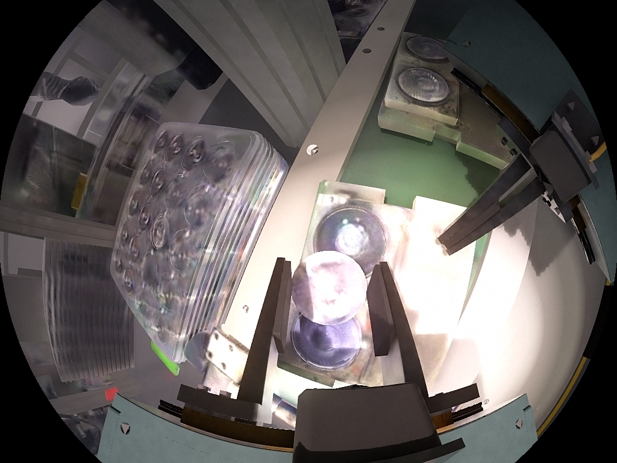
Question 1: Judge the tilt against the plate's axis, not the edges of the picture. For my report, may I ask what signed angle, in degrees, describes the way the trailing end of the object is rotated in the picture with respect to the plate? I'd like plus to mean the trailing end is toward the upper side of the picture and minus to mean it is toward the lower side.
+17°
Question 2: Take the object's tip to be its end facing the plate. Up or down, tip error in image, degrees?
Down 17°
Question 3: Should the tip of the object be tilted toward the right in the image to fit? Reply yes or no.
yes
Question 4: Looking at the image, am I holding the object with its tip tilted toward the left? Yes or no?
Yes
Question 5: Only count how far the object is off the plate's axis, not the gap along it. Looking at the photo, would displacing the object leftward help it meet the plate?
No
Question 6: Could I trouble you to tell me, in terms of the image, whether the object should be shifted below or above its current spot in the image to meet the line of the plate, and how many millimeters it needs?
Below, 6 mm
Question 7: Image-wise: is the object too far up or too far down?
Too far up
